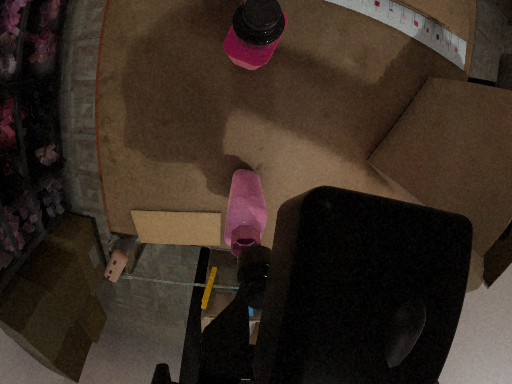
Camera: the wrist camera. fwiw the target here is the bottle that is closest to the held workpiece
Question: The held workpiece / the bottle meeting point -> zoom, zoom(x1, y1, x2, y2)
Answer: zoom(190, 210, 320, 340)
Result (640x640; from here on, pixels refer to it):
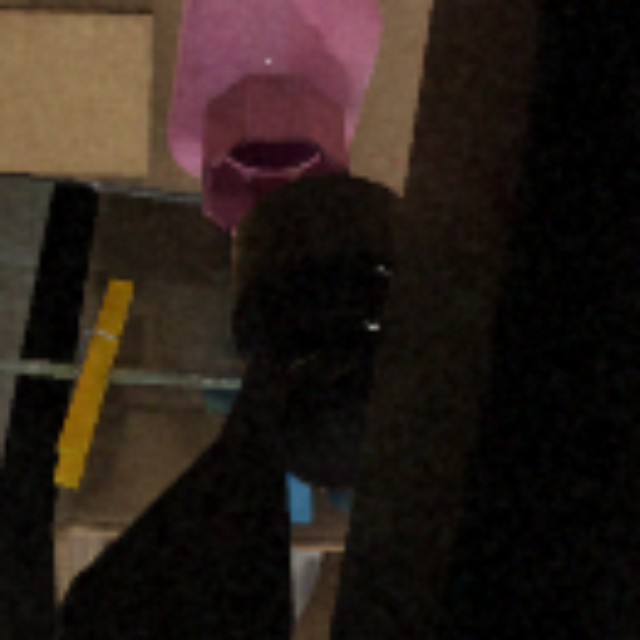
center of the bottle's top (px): x=274, y=192
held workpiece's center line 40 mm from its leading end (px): x=344, y=408
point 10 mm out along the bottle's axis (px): x=275, y=228
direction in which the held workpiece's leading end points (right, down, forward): [-0.06, -0.35, 0.94]
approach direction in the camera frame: [-0.05, -0.46, 0.88]
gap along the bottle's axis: 13.8 mm
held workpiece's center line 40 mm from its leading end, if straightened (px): x=343, y=429
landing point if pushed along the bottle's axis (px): x=324, y=202

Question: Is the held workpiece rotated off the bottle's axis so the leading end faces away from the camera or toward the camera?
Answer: away

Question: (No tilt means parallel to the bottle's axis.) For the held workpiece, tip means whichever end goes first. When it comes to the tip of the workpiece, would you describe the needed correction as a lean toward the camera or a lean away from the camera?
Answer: Toward
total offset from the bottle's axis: 9.9 mm
